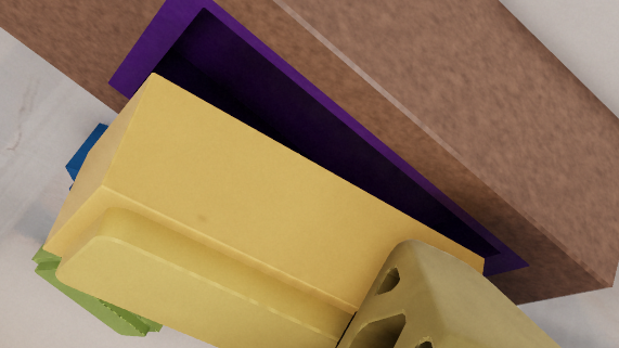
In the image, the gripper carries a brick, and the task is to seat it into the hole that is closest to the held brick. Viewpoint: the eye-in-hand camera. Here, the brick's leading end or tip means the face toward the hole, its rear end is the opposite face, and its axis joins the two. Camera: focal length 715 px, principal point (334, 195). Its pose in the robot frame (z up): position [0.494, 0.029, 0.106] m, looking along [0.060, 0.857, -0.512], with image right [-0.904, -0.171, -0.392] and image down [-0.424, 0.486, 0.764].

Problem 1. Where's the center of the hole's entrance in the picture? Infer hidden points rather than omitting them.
(311, 171)
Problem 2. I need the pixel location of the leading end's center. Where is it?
(287, 205)
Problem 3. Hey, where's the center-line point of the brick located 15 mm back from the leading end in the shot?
(264, 283)
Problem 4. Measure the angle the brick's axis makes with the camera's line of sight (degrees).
62
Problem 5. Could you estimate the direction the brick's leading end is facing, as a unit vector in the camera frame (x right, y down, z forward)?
[0.22, -0.84, 0.49]
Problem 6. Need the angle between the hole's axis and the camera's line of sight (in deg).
58
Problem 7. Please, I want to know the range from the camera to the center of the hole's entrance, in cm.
13.6 cm
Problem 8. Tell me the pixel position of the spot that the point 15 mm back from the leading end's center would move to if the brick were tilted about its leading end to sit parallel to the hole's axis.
(248, 276)
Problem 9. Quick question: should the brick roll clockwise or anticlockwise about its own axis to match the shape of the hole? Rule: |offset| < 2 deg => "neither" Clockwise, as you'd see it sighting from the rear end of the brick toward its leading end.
neither
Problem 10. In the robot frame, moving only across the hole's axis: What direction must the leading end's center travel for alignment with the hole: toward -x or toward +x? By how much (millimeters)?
0.1 mm -x
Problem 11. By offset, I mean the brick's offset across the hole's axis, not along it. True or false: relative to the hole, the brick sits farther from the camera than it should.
False
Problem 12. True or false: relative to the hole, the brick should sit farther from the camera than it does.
True
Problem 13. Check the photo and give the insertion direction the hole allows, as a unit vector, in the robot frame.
[0.00, 0.00, -1.00]
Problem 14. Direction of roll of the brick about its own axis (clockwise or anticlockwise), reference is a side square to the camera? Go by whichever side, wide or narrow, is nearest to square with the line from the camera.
Clockwise
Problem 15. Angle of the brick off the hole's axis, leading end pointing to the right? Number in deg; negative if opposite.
-11
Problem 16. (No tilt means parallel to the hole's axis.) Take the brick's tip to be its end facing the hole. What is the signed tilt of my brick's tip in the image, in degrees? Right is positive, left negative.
-11°
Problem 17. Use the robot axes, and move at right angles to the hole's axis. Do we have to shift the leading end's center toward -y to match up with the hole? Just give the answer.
No
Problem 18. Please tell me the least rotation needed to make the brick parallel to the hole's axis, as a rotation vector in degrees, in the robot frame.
[2, 11, 0]
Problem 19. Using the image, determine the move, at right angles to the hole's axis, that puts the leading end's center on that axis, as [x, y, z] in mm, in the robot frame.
[-0.1, 6.2, 0.0]
